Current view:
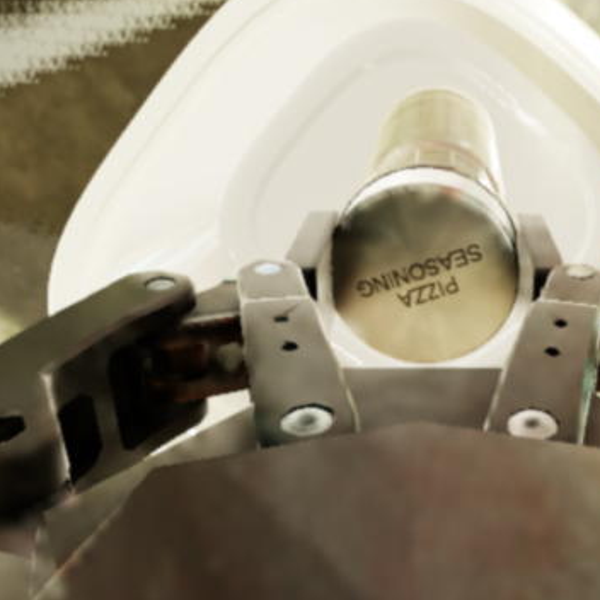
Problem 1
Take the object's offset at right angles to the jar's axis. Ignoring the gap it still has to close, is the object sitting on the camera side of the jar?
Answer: Yes

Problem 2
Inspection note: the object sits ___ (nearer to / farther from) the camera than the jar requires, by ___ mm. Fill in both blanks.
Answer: Nearer to, 2.4 mm

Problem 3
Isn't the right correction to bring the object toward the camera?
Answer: No

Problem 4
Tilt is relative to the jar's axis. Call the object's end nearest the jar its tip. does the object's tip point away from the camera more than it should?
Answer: yes
